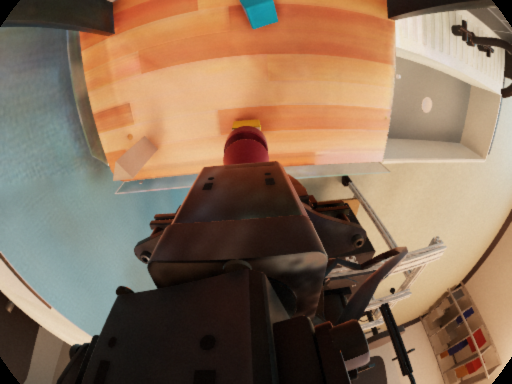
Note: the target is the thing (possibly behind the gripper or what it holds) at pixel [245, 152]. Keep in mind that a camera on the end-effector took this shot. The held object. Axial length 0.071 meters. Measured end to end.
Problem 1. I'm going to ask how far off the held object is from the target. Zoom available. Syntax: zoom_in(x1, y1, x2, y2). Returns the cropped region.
zoom_in(190, 100, 290, 200)
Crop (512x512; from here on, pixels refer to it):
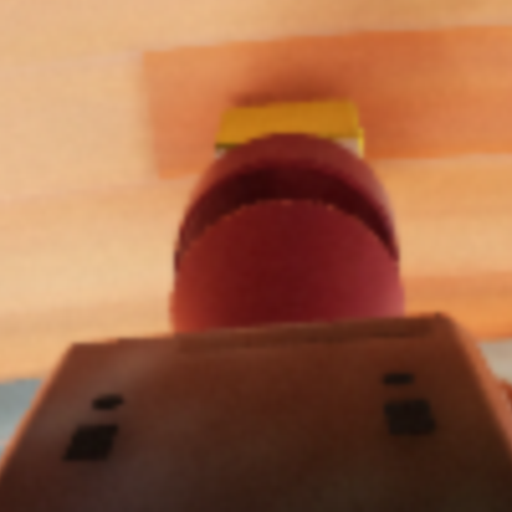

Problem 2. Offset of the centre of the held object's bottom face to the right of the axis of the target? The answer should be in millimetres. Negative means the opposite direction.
+0.2

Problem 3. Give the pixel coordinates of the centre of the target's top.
[286, 269]

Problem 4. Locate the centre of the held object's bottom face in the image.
[287, 310]

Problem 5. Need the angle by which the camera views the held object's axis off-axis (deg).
23 deg

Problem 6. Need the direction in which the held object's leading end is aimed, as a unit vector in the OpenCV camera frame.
[-0.05, -0.53, 0.85]

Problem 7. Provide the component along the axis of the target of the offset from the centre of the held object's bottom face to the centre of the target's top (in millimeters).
17.0 mm

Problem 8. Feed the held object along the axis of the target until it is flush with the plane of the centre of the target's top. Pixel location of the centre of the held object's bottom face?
[287, 270]

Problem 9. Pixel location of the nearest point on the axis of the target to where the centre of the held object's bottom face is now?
[286, 309]
